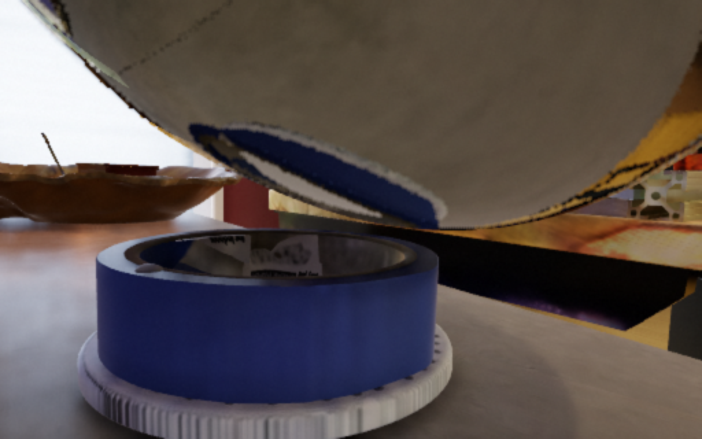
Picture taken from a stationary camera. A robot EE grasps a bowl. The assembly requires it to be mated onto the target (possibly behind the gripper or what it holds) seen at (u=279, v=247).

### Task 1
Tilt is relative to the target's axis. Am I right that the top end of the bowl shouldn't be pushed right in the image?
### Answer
Yes
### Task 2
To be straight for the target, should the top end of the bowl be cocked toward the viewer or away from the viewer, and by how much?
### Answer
Away from the viewer, 15°
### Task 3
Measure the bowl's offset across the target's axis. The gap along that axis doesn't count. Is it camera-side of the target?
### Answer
Yes.
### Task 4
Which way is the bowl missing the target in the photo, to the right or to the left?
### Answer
It's missing it to the left.
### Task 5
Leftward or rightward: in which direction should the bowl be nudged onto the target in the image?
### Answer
Rightward
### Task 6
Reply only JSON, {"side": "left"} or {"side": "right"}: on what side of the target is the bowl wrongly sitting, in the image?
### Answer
{"side": "left"}
